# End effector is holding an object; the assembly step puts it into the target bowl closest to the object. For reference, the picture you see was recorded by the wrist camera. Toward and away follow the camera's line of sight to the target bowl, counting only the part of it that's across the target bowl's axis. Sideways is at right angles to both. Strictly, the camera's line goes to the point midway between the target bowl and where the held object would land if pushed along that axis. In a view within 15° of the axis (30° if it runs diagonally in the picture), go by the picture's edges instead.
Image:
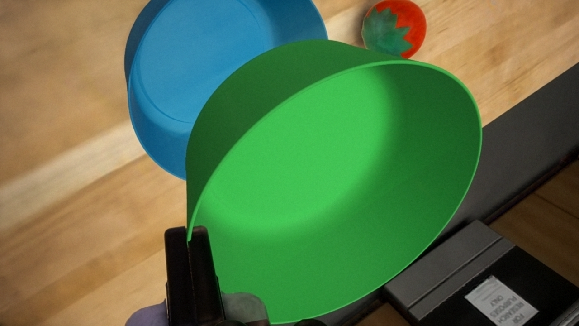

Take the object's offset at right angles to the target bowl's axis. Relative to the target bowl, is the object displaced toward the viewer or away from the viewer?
Toward the viewer

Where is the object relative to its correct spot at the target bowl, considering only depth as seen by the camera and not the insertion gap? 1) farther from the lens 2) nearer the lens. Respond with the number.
2

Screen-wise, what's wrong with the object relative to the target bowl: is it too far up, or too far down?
It's too far down on the screen.

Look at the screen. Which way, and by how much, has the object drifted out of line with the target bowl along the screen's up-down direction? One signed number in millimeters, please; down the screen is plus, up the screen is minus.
+6 mm

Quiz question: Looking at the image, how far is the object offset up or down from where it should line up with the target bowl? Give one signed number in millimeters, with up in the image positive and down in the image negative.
-6 mm

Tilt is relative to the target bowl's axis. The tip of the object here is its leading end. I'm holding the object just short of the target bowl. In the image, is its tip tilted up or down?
Up

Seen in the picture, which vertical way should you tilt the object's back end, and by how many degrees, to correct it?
Up, 9°

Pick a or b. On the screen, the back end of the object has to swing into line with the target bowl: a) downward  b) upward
b

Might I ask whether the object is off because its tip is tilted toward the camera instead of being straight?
No

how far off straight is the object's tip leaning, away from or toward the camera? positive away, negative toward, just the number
+2°
